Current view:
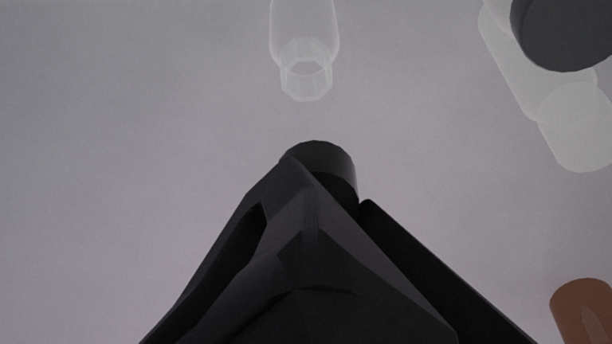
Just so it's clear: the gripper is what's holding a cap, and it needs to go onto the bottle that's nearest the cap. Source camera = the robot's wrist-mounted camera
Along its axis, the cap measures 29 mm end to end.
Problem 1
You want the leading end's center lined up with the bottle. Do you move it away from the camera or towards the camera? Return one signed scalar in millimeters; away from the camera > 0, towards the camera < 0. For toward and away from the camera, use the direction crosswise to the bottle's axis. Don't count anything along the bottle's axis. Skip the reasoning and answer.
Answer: -8.1

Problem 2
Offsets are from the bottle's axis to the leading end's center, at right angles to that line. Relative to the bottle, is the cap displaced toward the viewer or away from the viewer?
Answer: Away from the viewer

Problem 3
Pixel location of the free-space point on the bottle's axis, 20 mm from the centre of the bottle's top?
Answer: [309, 123]

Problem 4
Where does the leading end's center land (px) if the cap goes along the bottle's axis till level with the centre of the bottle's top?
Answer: [310, 106]

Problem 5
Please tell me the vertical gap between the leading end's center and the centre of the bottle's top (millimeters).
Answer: 29.0 mm

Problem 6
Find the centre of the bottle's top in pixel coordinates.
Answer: [306, 79]

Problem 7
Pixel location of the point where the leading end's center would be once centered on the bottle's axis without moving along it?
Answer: [311, 146]

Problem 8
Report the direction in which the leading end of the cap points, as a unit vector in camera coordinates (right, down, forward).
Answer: [-0.01, -0.54, 0.84]

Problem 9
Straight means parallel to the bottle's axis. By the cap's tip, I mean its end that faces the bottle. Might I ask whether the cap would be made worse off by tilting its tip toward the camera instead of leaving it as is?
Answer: No

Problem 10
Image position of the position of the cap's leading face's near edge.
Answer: [313, 139]

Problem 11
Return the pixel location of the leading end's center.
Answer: [315, 174]
